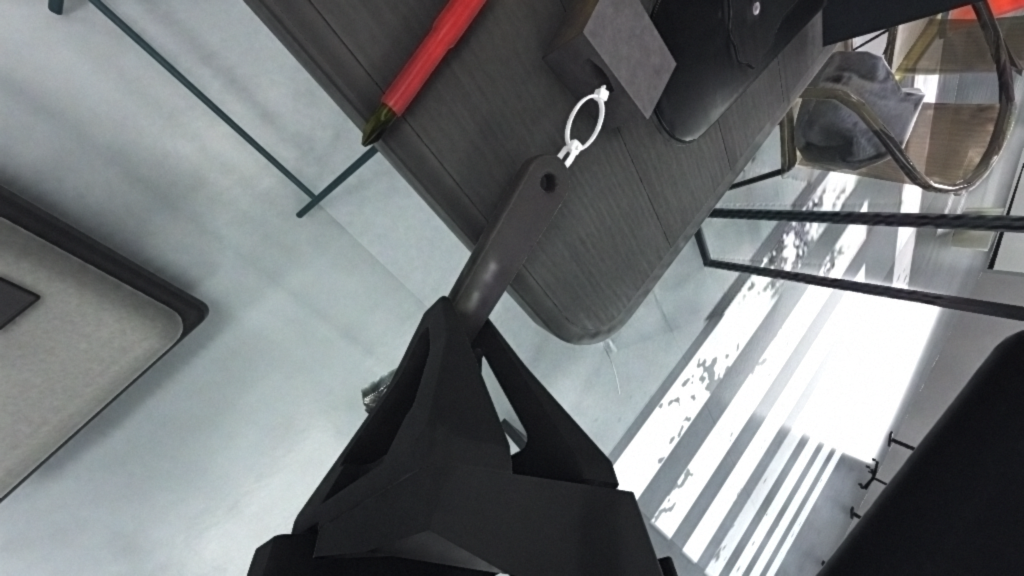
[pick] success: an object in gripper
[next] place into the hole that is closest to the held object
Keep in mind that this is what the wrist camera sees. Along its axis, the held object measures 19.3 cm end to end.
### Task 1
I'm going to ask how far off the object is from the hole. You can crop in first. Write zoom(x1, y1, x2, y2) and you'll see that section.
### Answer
zoom(470, 40, 650, 220)
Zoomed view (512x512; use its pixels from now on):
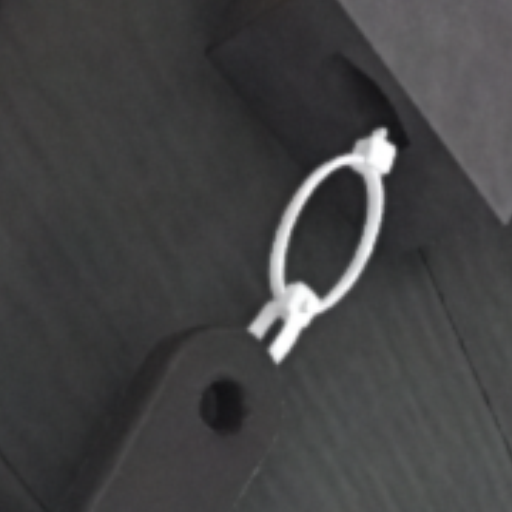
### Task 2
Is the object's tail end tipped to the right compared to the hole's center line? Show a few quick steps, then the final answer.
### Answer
Leading end at (385, 136)
50 mm back along its center line: (208, 435)
If it were straight, that would be at (230, 437)
The difference has a component of 20.1 px to the left
At about 6.82 px/mm, that's 20.1 / 6.82 = 2.9 mm
Its tail end leans asin(2.9 / 50) = 3° that way, so its leading end points to the right
Answer: no
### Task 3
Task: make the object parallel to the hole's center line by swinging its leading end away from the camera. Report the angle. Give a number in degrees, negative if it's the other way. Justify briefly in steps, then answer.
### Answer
If it were straight, the object would be seen about 53° from end-on
It's seen about 59° from end-on
Its tail end leans 59 - 53 = 6° further from the camera, so its leading end points nearer to the camera
Answer: +6
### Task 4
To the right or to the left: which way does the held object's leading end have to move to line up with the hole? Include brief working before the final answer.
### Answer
Leading end at (385, 136), hole at (366, 104)
Gap along the axis ≈ 2.8 mm
Pushed straight in, it lands at (394, 119)
Its miss has a component of 31.3 px to the right
Scale that way ≈ 6.85 px/mm
Offset = 31.3 / 6.85 = 4.6 mm
Answer: left
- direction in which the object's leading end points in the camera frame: [0.51, -0.86, -0.05]
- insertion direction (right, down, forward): [0.46, -0.89, 0.03]
